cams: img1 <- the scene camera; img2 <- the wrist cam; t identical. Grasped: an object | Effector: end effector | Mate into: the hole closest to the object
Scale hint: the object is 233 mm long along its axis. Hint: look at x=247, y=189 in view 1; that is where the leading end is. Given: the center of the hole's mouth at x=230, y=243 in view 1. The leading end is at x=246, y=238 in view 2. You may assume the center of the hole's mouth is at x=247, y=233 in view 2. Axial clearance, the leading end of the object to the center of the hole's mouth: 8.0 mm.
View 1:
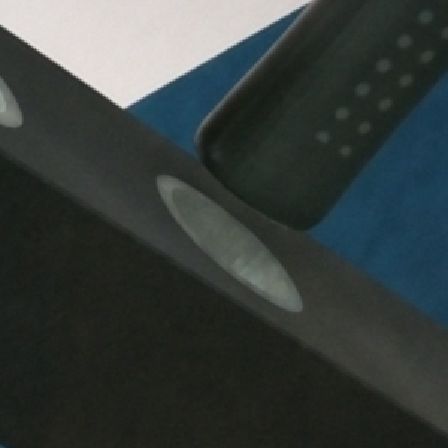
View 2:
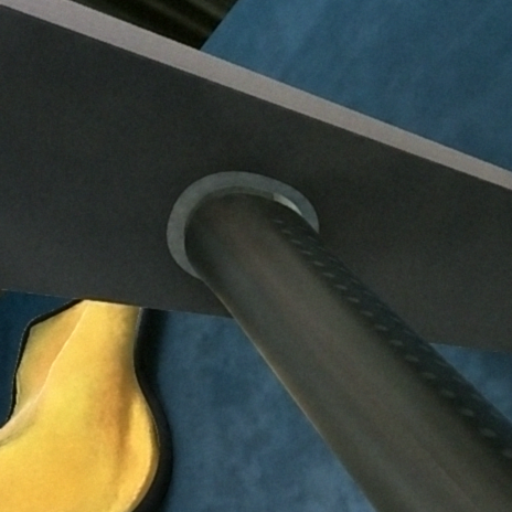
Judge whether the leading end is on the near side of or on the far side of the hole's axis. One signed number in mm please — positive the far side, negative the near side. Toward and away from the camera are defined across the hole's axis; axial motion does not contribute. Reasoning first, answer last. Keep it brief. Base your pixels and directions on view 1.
View 1: leading end at x=247, y=189, hole at x=230, y=243
View 2: leading end at x=246, y=238, hole at x=247, y=233
Let g be the gap along the axis, d the offset away from view 1's camera, and s the offset to the right in view 1
s ≈ -3.9 mm
In view 1 it looks 7.4 mm out along the axis: 0.97 g + 0.25 d = 7.4
In view 2 it looks -0.9 mm across the axis (right is positive): 1.0 d - 0.1 s = -0.9
Solving: g = 8.0 mm, d = -1.3 mm
So: -1.3

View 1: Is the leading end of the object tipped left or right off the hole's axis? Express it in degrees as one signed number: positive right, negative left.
4
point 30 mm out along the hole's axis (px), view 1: x=369, y=103
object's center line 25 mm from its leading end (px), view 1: x=356, y=64
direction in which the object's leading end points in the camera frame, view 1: [-0.65, 0.71, 0.28]
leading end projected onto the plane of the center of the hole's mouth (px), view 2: x=231, y=222
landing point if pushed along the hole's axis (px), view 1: x=210, y=226

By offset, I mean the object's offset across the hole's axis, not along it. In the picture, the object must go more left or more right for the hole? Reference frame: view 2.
More right

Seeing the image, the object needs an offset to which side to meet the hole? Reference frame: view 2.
The right

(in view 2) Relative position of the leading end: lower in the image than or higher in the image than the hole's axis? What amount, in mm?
higher, 3.4 mm

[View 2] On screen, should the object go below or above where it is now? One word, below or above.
below
